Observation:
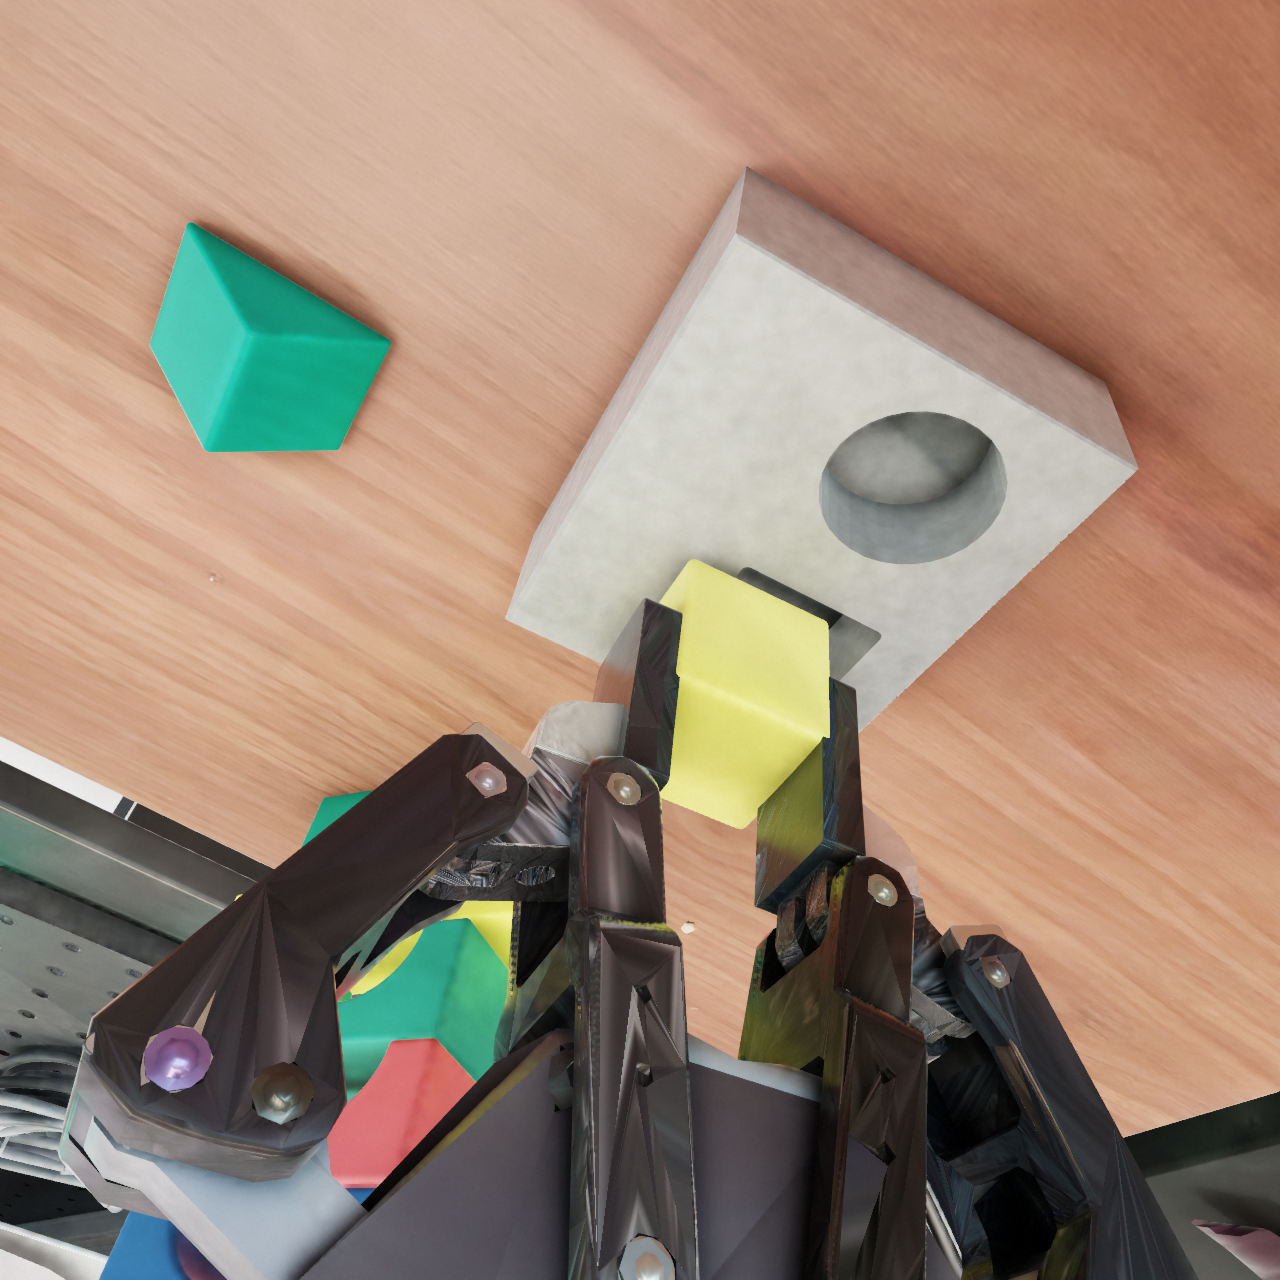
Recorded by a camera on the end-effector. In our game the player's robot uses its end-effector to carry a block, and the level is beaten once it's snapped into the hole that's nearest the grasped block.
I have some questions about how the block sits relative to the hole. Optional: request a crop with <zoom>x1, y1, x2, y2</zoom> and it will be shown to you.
<zoom>480, 360, 960, 840</zoom>
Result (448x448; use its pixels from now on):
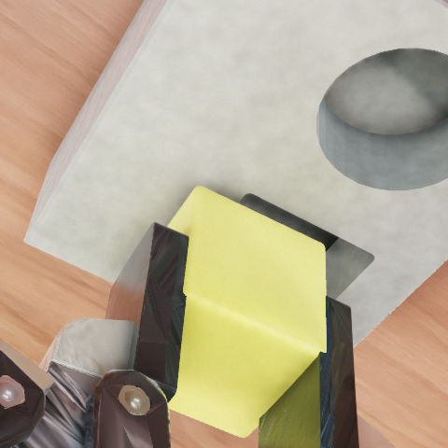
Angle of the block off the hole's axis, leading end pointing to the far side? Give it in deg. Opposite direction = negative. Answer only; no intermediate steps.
0
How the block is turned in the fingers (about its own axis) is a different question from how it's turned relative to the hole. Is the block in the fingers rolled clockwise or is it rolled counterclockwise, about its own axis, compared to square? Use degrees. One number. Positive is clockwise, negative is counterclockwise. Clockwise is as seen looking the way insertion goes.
1
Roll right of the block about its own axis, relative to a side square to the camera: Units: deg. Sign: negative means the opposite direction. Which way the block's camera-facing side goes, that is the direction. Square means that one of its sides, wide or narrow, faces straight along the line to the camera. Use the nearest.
26
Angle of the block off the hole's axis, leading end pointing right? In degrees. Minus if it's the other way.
-1
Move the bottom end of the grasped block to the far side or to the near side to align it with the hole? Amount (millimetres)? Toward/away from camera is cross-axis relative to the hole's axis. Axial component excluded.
4 mm to the far side
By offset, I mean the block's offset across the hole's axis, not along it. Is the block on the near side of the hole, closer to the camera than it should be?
Yes
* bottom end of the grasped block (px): [225, 260]
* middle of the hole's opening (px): [271, 272]
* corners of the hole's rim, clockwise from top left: [247, 190], [377, 256], [292, 343], [171, 286]
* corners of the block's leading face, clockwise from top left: [197, 180], [327, 242], [250, 329], [129, 275]
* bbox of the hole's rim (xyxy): [171, 190, 377, 343]
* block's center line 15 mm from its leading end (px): [220, 313]
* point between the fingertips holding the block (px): [230, 291]
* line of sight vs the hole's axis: 43 degrees
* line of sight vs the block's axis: 43 degrees
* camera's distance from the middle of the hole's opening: 20.1 cm
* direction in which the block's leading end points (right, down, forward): [0.12, -0.68, 0.73]
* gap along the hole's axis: 2 mm
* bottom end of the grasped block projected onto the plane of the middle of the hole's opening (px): [226, 253]
